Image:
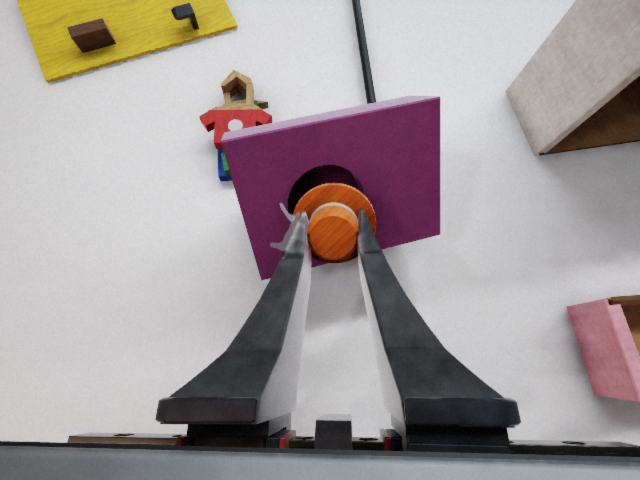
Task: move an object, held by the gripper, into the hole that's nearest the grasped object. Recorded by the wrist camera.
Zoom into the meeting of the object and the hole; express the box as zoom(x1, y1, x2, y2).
zoom(260, 140, 440, 320)
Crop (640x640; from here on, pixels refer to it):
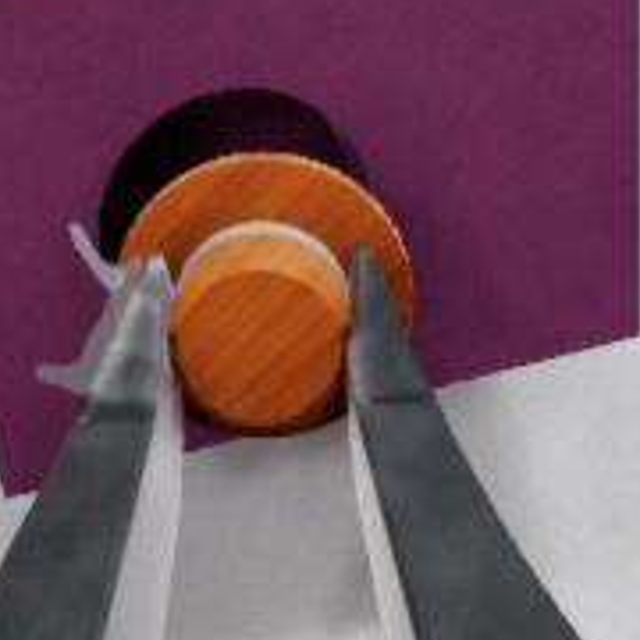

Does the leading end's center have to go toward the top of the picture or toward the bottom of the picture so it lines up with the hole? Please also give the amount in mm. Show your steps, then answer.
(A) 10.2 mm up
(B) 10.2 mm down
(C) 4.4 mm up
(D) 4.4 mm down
Leading end at (262, 297), hole at (239, 230)
Gap along the axis ≈ 12.7 mm
Pushed straight in, it lands at (238, 262)
Its miss has a component of 31.7 px toward the bottom of the picture
Scale that way ≈ 7.23 px/mm
Offset = 31.7 / 7.23 = 4.4 mm
So: C

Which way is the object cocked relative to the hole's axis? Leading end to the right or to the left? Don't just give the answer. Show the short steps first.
Leading end at (262, 297)
10 mm back along its center line: (260, 327)
If it were straight, that would be at (284, 328)
The difference has a component of 23.0 px to the left
At about 8.48 px/mm, that's 23.0 / 8.48 = 2.7 mm
Its back end leans asin(2.7 / 10) = 16° that way, so its leading end points to the right
So: right

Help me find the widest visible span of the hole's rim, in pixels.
283

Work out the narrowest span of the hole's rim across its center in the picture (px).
260

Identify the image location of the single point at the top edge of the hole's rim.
(240, 88)

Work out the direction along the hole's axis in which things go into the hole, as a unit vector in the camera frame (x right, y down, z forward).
[-0.21, -0.41, 0.89]

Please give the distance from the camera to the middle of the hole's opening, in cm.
15.2 cm
